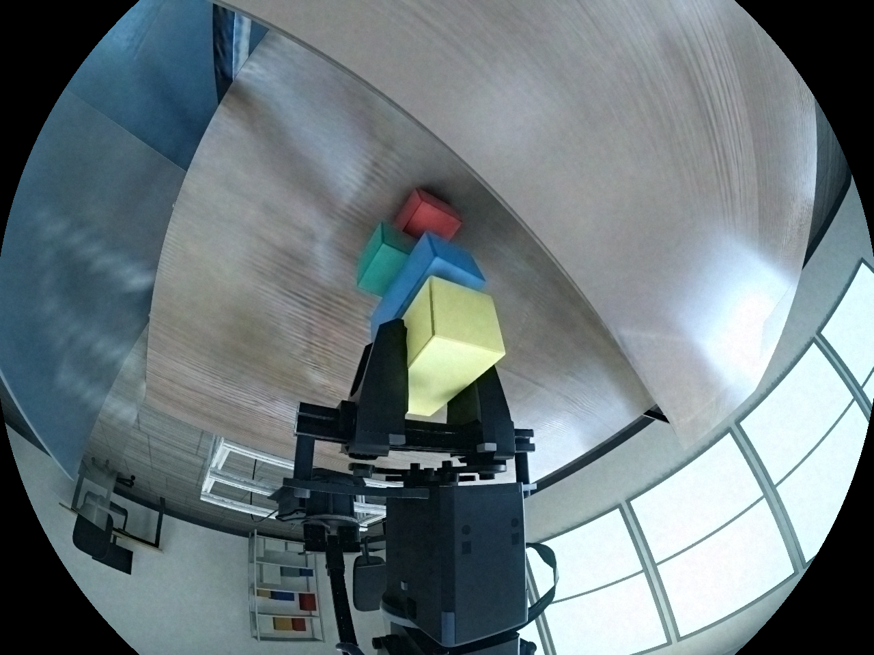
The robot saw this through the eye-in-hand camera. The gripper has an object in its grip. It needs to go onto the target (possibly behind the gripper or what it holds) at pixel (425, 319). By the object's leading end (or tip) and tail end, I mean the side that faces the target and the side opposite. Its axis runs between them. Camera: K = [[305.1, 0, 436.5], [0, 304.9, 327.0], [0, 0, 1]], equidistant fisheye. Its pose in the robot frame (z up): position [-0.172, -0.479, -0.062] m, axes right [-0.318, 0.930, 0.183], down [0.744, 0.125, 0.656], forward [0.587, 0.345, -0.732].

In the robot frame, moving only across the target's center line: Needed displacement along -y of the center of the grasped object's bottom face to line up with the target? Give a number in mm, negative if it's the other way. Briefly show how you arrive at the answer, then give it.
Move right ≈ 0.3 mm, along [-0.47, 0.88, 0.00]
Move farther from the camera ≈ 0.3 mm, along [0.88, 0.47, 0.00]
y: 0.3 × 0.88 + 0.3 × 0.47 = 0.4 mm
=> -0.4
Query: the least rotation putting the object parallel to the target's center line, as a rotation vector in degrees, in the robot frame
[-3, -12, 0]
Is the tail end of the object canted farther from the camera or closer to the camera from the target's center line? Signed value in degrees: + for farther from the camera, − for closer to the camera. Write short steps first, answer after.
If it were straight, the object would be seen about 43° from end-on
It's seen about 52° from end-on
Its tail end leans 52 - 43 = 9° farther from the camera, so its leading end points closer to the camera
=> 9
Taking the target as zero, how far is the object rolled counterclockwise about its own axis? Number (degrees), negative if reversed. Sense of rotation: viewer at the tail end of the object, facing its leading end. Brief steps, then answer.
Across its leading end, its midline runs from x=398, y=322 to x=454, y=337
Matched to the target, that would run from x=400, y=319 to x=452, y=339
So it's rolled about 7° counterclockwise
=> 7
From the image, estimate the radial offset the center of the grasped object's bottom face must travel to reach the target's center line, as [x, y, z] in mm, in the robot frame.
[0.2, 0.4, 0.0]
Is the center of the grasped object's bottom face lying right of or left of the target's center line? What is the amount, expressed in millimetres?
0.3 mm left
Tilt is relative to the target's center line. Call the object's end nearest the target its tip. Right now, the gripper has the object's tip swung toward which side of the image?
Right
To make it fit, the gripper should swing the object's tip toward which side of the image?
Left
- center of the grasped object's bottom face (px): x=427, y=329
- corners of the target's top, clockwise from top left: x=435, y=254, x=488, y=282, x=418, y=367, x=369, y=352
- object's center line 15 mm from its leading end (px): x=429, y=358
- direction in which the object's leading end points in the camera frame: [-0.06, -0.79, 0.62]
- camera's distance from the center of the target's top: 14.2 cm
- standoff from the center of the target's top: 7.7 mm
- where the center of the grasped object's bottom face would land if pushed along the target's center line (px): x=425, y=318
